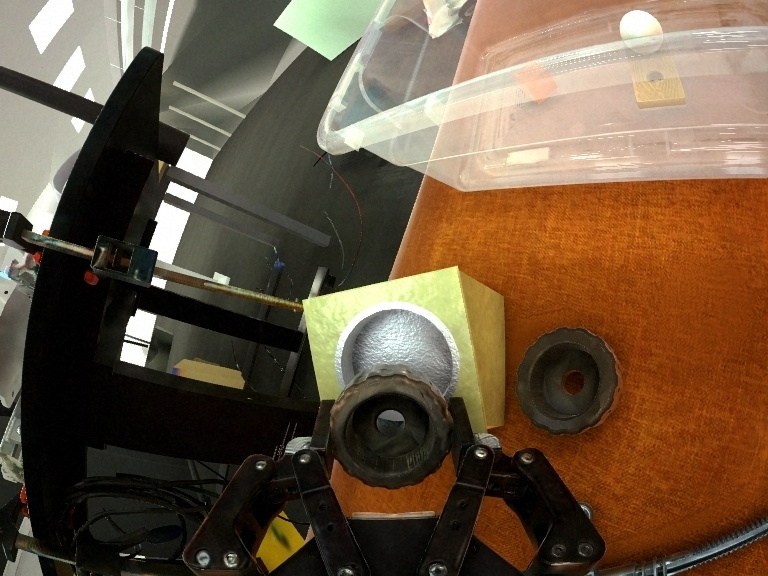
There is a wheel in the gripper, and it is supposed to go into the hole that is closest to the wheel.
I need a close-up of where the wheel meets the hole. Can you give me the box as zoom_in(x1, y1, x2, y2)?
zoom_in(230, 246, 560, 576)
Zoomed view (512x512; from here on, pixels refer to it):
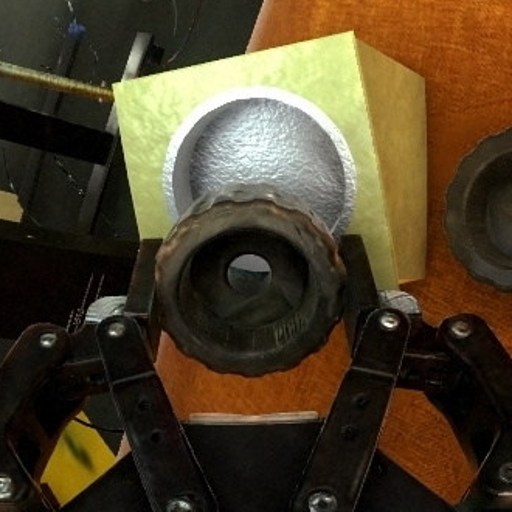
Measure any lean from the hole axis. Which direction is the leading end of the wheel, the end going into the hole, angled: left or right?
left
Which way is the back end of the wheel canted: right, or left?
It's canted right.
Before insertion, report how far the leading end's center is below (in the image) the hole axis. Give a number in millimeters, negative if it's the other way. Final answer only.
+26.8
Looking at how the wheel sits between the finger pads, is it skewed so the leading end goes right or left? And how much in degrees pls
Right, 1.0 deg
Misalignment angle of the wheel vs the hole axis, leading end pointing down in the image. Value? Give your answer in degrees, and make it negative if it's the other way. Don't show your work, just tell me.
-0.2
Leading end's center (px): [250, 264]
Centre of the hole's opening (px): [255, 186]
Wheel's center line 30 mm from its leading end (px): [248, 295]
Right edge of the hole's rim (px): [345, 189]
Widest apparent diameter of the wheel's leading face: 169 px
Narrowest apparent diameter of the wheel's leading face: 157 px
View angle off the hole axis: 16.2 deg
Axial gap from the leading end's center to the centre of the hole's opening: 8.7 mm
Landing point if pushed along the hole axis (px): [255, 257]
